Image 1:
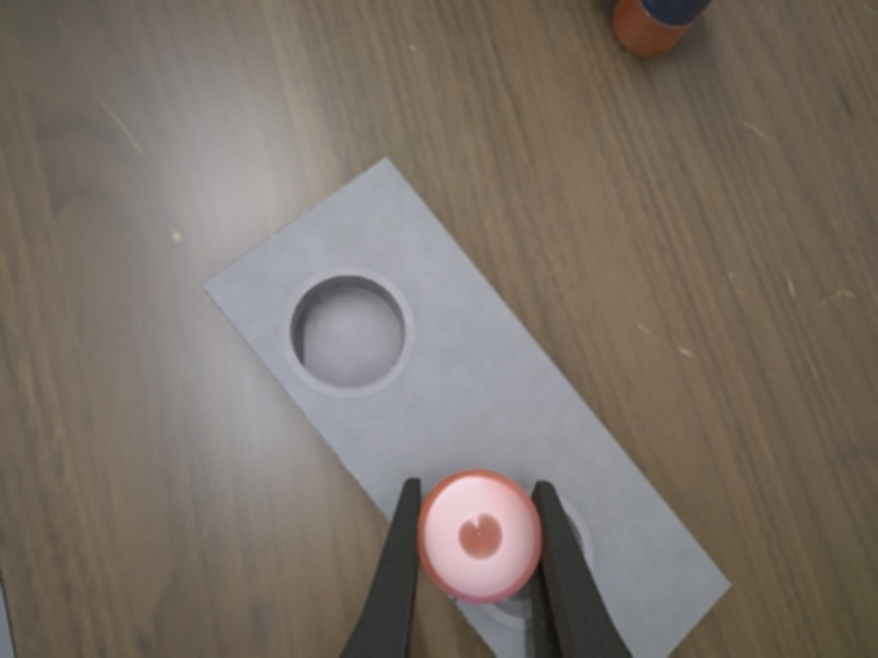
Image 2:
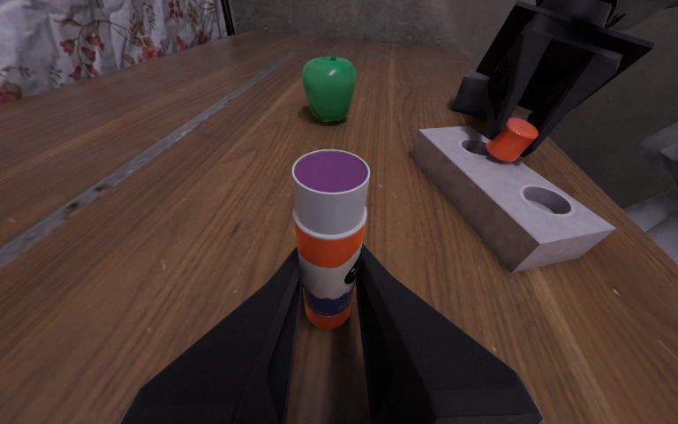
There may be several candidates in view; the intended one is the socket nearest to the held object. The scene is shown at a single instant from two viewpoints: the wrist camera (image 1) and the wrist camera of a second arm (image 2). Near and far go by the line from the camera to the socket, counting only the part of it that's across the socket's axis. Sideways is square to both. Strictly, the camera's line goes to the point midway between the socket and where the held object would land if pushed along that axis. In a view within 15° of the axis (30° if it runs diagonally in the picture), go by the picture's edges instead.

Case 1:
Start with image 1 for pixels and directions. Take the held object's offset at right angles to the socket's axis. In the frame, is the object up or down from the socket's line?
It's up from the line in the frame.
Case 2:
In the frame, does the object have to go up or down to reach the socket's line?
It has to go down in the frame.
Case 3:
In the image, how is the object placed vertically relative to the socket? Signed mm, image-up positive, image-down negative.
+9.7 mm
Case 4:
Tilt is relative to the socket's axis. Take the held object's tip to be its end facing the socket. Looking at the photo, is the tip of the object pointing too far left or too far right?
It's pointing too far right.
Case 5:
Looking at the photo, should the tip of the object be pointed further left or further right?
It should be pointed further left.
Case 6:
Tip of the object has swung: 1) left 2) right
2
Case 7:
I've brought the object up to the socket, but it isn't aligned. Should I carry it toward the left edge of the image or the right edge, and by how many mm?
The right edge, 17.0 mm
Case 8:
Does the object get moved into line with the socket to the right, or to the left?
right
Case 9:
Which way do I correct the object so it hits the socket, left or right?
right
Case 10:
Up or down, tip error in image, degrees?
Down 7°
